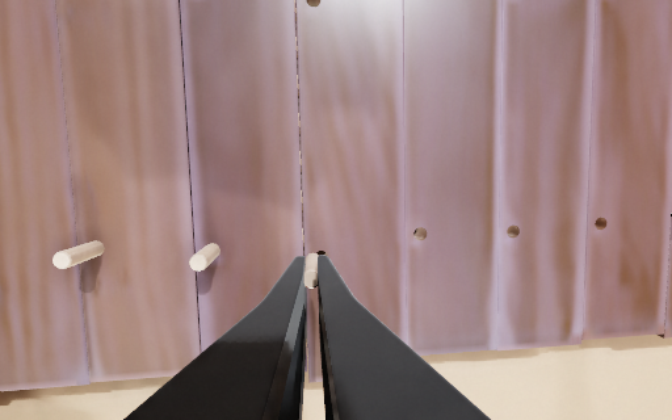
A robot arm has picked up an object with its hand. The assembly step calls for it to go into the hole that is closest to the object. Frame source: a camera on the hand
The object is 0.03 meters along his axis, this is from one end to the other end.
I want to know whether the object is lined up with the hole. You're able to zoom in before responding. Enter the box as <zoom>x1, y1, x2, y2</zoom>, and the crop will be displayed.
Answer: <zoom>240, 220, 380, 360</zoom>
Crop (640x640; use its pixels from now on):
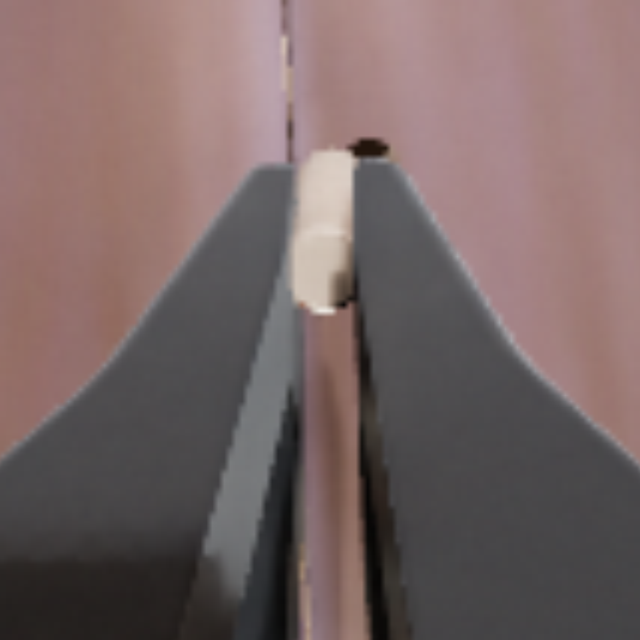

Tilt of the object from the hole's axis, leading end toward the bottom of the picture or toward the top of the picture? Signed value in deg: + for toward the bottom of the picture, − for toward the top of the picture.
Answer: 3

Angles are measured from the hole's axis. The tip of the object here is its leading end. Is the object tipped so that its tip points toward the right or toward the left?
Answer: Its tip points toward the right.

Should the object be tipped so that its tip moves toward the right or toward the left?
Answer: Its tip should move toward the left.

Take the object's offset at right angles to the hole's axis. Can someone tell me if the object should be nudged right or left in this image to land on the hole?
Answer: It should be nudged right.

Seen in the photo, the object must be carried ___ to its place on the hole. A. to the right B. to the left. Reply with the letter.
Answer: A

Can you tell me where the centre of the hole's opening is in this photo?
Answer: (369, 170)

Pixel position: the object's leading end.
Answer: (332, 182)

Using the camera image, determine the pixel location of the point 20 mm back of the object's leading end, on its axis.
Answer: (326, 235)

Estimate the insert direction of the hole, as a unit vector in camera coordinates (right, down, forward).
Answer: [-0.11, -0.09, 0.99]

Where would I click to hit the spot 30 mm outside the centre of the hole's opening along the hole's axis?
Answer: (399, 271)

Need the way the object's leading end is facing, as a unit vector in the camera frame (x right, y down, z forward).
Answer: [-0.05, -0.04, 1.00]

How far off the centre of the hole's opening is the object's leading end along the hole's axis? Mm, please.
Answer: Can't tell exactly when looking along the axis: about 2 to 17 mm. A side view would help.

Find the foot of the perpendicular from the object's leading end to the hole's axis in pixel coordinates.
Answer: (374, 187)

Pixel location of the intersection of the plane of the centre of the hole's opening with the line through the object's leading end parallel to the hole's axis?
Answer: (329, 165)
